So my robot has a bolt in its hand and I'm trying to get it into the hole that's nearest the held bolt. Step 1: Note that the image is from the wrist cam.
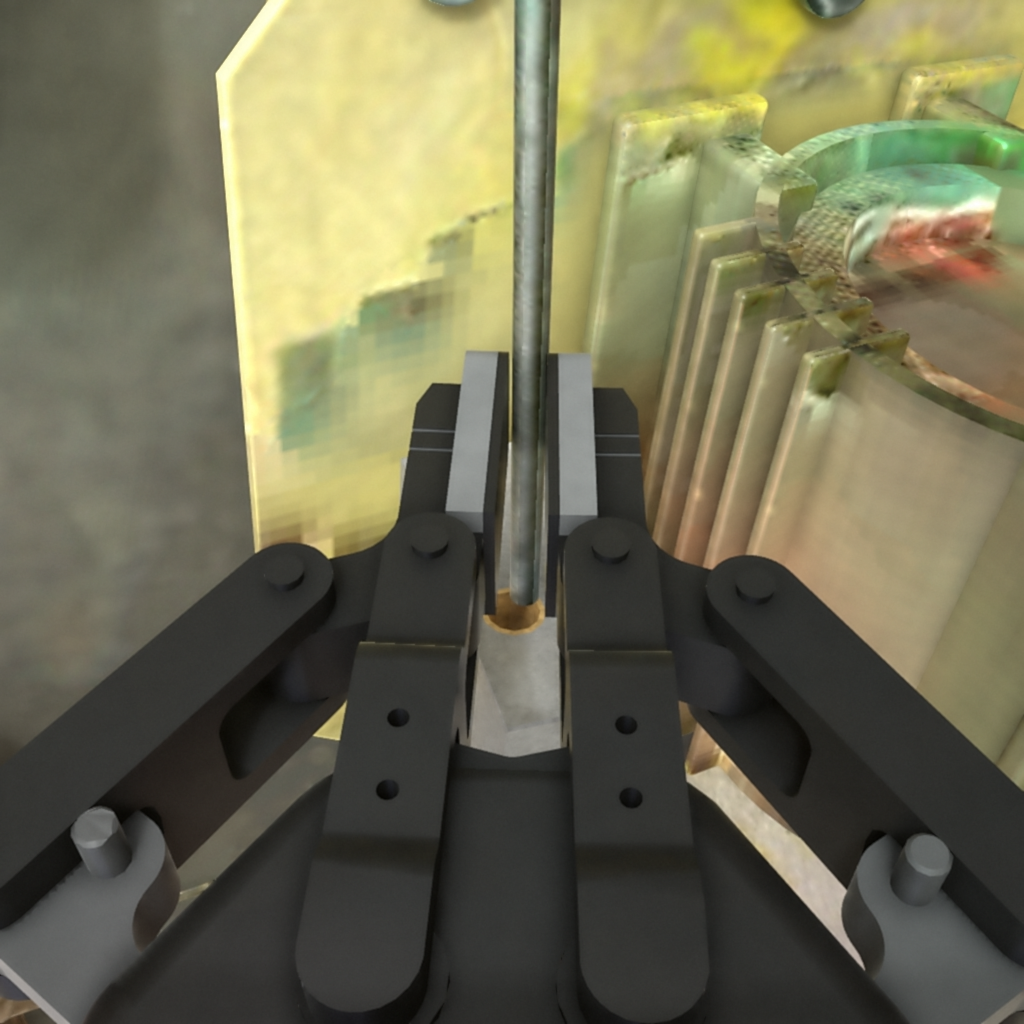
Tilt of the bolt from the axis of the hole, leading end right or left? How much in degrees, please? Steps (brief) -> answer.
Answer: Leading end at (524, 594)
50 mm back along its center line: (528, 402)
If it were straight, that would be at (549, 384)
The difference has a component of 18.8 px left
At about 6.1 px/mm, that's 18.8 / 6.1 = 3.1 mm
Its tail end leans asin(3.1 / 50) = 4° that way, so its leading end points right
Answer: 4° right

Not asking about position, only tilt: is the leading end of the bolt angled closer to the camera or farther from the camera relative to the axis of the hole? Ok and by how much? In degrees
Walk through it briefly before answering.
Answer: If it were straight, the bolt would be seen about 44° from end-on
It's seen about 39° from end-on
Its tail end leans 44 - 39 = 5° closer to the camera, so its leading end points farther from the camera
Answer: 5° farther

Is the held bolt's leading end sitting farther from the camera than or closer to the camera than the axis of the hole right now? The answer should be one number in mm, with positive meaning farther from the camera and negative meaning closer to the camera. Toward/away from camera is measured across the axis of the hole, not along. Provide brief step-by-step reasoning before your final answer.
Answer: Leading end at (524, 594), hole at (513, 610)
Gap along the axis ≈ 3.0 mm
Pushed straight in, it lands at (523, 605)
Its miss has a component of 6.6 px farther from the camera
Scale that way ≈ 3.74 px/mm
Offset = 6.6 / 3.74 = 1.8 mm
Answer: 1.8
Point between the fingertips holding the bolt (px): (526, 425)
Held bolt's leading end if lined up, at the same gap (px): (514, 599)
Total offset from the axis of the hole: 2.5 mm
